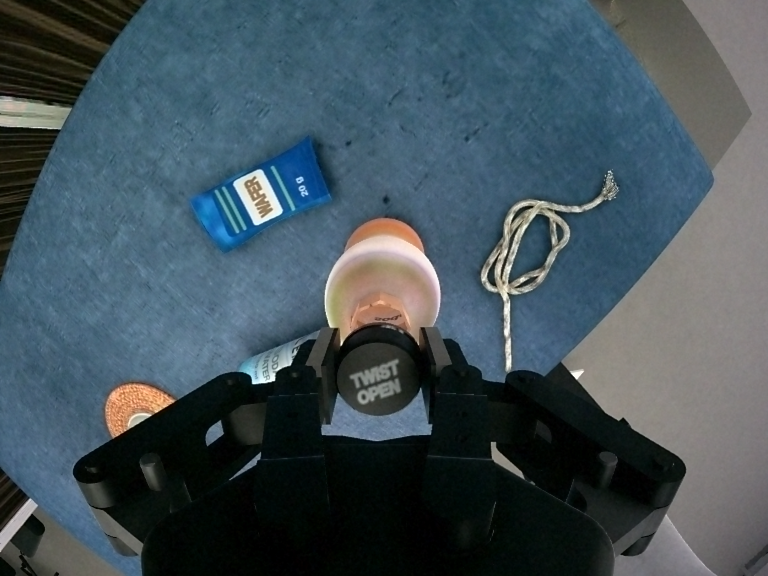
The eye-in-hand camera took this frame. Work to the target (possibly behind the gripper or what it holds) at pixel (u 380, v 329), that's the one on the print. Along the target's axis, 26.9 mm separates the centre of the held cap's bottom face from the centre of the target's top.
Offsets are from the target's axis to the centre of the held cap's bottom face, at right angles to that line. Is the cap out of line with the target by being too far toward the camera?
No
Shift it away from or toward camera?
Toward
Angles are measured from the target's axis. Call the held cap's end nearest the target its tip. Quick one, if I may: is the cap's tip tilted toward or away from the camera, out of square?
Away
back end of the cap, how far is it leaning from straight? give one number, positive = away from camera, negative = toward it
-3°
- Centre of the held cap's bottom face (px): [379, 361]
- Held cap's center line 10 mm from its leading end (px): [379, 372]
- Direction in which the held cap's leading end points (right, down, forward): [0.00, -0.23, 0.97]
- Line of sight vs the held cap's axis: 24°
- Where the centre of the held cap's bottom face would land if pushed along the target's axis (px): [380, 335]
